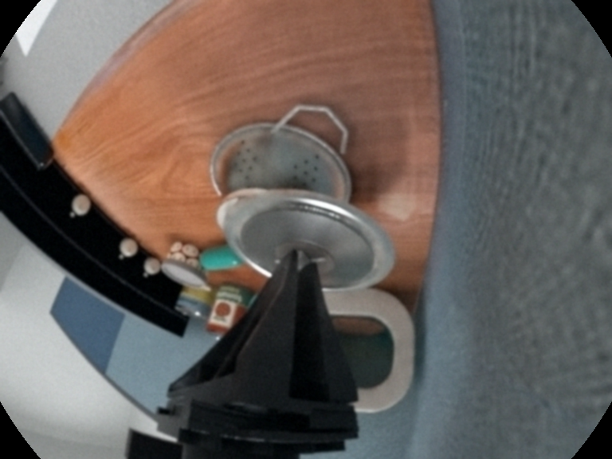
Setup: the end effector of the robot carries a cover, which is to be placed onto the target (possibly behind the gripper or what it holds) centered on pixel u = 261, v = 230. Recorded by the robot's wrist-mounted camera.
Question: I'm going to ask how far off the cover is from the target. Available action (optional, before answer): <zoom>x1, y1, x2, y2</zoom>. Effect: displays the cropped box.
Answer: <zoom>150, 140, 440, 430</zoom>
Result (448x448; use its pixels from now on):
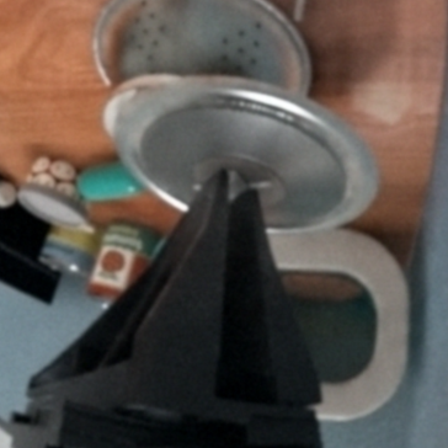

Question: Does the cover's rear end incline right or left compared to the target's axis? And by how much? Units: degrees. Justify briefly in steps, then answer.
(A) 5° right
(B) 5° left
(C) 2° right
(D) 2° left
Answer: Leading end at x=241, y=174
10 mm back along its center line: x=235, y=197
If it were straight, that would be at x=236, y=197
The difference has a component of 1.1 px left
At about 2.7 px/mm, that's 1.1 / 2.7 = 0.4 mm
Its rear end leans asin(0.4 / 10) = 2° that way, so its leading end points right
=> D

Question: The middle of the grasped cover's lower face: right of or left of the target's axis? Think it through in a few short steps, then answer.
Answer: Leading end at x=241, y=174, target at x=172, y=139
Gap along the axis ≈ 10.9 mm
Pushed straight on, it lands at x=245, y=151
Its miss has a component of 74.3 px right
Scale that way ≈ 2.48 px/mm
Offset = 74.3 / 2.48 = 30.0 mm
=> right

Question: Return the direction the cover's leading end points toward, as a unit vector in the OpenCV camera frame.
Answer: [0.21, -0.79, 0.58]
